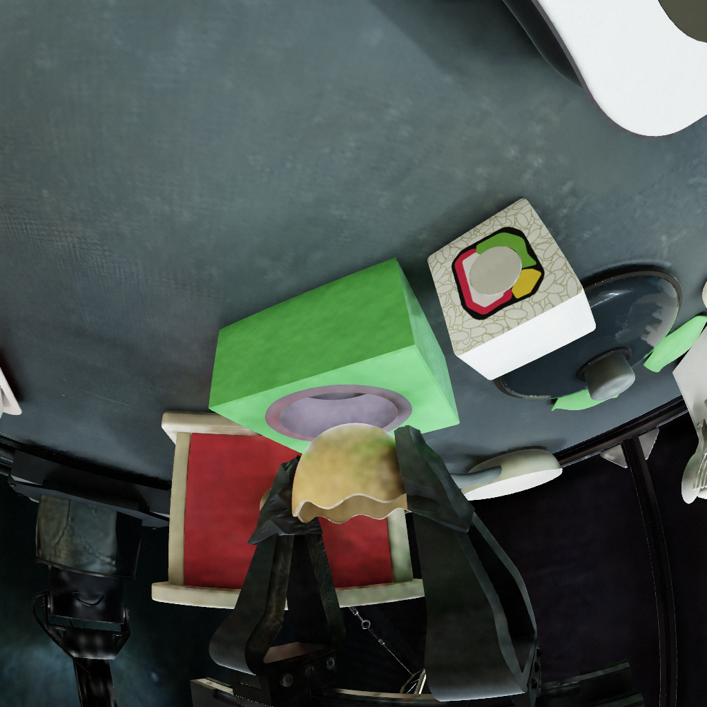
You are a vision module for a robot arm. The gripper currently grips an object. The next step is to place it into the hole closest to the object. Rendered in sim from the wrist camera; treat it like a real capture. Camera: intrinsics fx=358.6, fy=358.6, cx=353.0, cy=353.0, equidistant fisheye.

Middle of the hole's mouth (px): [338, 418]
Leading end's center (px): [350, 427]
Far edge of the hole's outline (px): [340, 438]
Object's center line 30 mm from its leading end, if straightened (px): [357, 512]
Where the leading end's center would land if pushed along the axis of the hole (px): [349, 415]
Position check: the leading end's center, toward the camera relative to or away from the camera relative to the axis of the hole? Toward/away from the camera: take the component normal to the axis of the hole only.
Toward
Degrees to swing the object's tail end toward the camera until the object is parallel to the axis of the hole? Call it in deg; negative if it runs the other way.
-1
